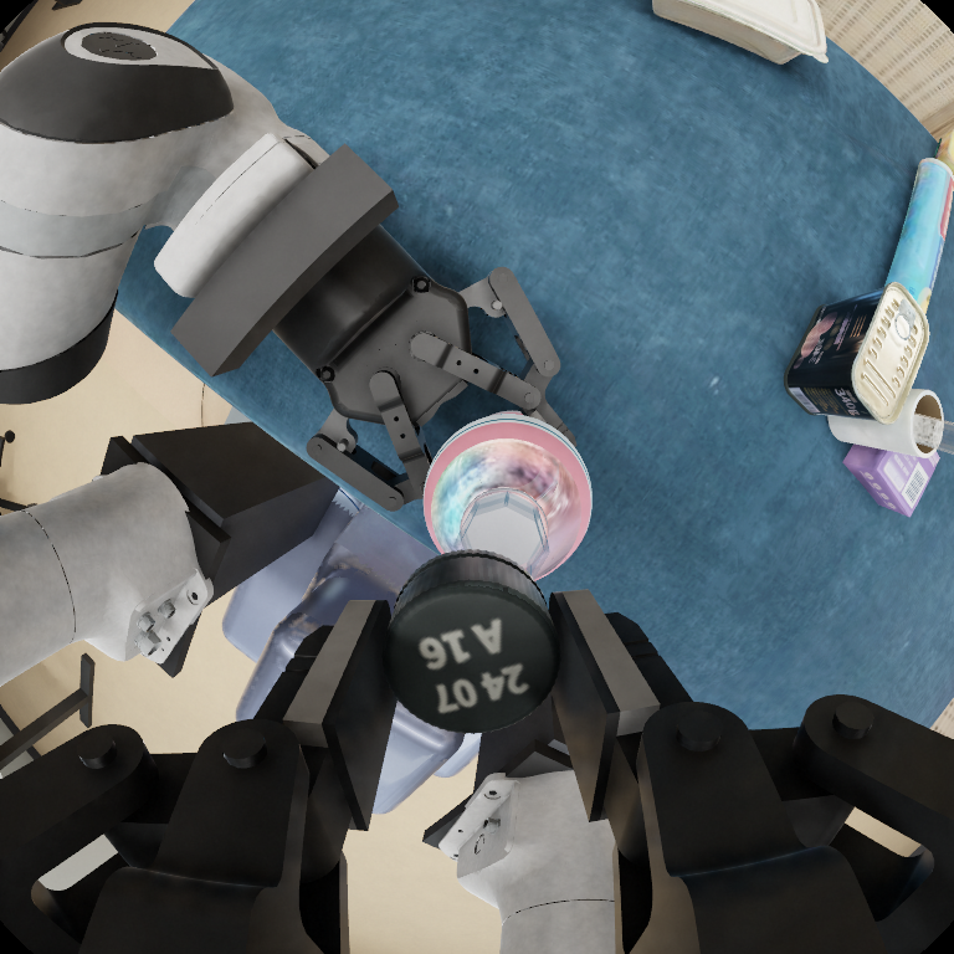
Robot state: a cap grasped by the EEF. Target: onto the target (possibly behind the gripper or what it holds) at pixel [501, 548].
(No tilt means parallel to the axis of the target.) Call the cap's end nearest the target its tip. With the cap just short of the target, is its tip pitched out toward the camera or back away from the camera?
Back away from the camera
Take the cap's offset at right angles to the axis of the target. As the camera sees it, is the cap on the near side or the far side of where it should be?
the far side
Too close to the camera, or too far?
Too far.
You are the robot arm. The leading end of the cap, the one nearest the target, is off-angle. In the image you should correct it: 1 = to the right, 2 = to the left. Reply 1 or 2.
1
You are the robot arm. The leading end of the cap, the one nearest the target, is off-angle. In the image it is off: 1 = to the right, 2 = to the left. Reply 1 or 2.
2
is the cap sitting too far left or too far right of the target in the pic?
too far left
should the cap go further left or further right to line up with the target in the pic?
further right
